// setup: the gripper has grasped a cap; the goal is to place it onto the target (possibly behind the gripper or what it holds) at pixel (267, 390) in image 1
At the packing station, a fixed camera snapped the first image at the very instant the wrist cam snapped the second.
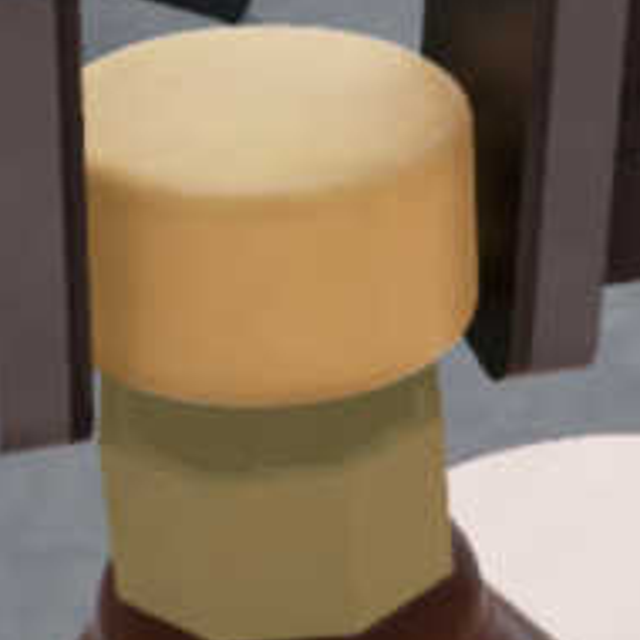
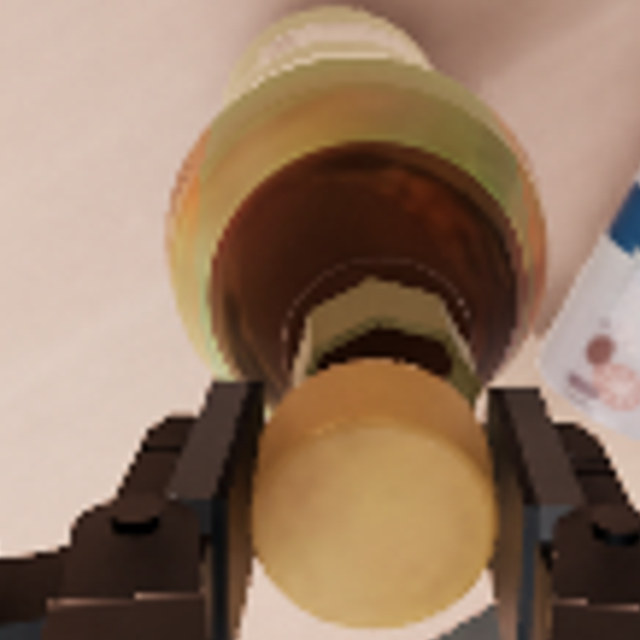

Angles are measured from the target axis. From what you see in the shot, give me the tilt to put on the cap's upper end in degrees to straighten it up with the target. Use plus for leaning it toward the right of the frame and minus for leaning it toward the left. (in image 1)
-3.5°
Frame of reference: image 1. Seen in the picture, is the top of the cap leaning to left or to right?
right
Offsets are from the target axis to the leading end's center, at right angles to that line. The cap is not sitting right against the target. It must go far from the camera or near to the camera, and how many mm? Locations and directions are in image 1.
Near to the camera, by 7.8 mm.
